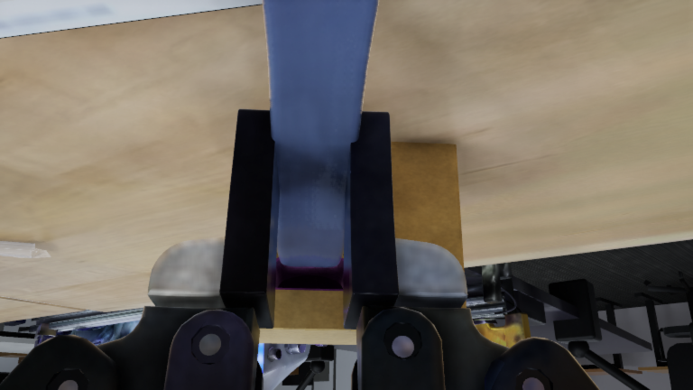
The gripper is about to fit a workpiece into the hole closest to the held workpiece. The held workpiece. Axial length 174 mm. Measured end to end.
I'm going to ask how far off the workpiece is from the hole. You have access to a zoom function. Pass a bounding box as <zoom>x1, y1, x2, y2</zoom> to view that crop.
<zoom>240, 170, 390, 320</zoom>
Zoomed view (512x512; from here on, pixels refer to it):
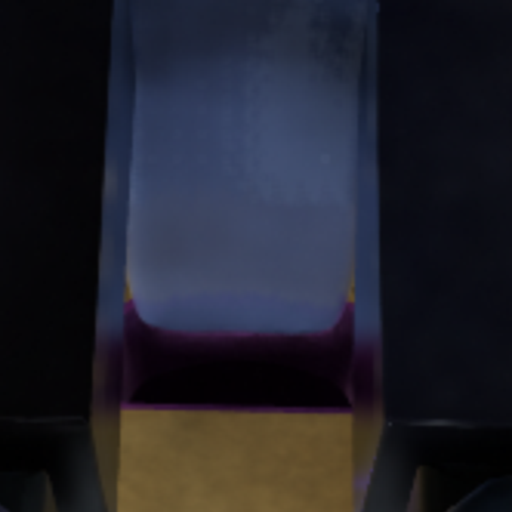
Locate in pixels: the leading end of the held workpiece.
(239, 320)
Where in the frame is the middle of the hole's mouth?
(243, 344)
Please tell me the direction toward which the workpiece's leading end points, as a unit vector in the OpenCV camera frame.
[-0.07, 0.46, 0.88]
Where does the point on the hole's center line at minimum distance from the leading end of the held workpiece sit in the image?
(243, 338)
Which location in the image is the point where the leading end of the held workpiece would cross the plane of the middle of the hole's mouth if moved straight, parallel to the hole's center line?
(238, 327)
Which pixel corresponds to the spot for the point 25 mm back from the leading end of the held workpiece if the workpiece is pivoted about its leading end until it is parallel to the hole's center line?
(241, 242)
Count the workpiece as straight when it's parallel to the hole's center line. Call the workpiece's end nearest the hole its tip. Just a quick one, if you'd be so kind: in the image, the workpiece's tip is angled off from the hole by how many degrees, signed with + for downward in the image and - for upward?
+7°
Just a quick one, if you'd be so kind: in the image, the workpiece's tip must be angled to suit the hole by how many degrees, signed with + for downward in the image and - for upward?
-7°
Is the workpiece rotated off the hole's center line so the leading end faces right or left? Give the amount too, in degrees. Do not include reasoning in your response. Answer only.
0 degrees
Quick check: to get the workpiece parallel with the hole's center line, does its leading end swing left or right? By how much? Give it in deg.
0 degrees
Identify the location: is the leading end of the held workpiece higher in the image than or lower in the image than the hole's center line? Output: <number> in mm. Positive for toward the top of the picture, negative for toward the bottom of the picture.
1.6
